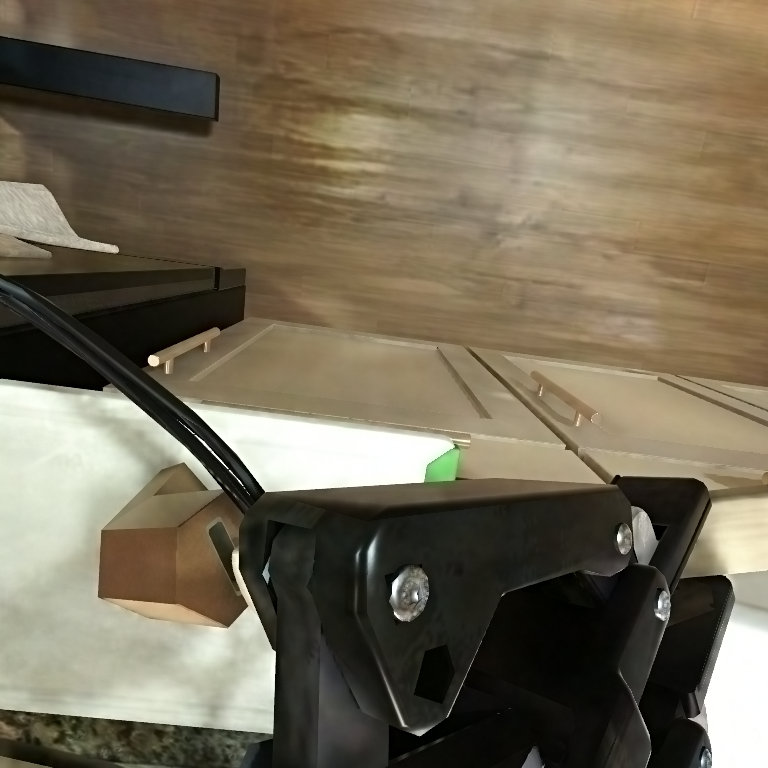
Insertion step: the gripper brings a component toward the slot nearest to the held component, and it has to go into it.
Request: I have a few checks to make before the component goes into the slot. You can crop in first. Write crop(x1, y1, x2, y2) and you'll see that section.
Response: crop(150, 510, 330, 690)
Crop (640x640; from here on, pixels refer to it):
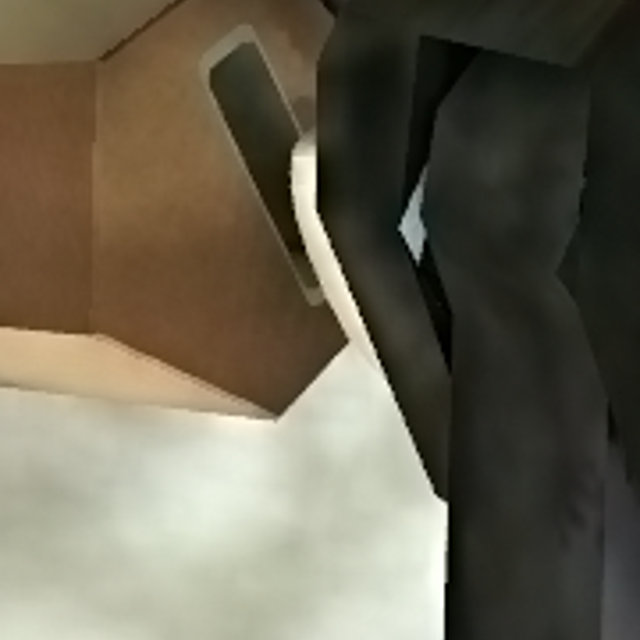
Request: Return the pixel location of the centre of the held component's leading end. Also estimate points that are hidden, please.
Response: [325, 252]
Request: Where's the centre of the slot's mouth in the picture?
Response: [280, 165]
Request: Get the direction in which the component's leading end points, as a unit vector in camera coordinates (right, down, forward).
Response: [-0.90, 0.23, 0.38]
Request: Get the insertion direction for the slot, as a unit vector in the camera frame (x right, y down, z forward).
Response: [-0.83, 0.17, 0.53]
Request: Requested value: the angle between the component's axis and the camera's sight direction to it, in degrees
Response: 49.3
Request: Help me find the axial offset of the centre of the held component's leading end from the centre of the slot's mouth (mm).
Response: 12.2
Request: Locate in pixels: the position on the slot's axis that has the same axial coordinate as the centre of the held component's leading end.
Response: [357, 166]
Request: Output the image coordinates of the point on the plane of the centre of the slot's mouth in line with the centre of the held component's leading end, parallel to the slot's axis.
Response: [247, 249]
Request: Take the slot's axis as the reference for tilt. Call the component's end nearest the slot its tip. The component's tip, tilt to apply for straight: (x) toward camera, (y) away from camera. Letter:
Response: y
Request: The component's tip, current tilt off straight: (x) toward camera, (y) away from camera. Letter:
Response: x
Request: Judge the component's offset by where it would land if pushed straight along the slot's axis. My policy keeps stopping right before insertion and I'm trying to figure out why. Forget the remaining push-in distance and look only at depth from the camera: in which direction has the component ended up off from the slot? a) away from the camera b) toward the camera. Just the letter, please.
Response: b
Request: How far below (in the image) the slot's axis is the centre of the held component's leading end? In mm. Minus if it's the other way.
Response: +8.5
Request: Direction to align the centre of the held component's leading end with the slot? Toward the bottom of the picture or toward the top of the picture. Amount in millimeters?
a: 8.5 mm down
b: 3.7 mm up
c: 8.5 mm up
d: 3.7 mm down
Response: c
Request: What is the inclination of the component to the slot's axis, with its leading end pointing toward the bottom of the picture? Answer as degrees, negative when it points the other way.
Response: +6.0
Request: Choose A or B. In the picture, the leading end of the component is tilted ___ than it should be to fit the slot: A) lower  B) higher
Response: A
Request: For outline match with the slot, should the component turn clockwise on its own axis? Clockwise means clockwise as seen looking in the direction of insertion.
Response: no
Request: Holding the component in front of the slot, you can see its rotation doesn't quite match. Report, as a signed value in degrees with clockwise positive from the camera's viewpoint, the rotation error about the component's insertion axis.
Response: +4.2 degrees
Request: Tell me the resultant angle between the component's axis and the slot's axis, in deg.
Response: 10.0
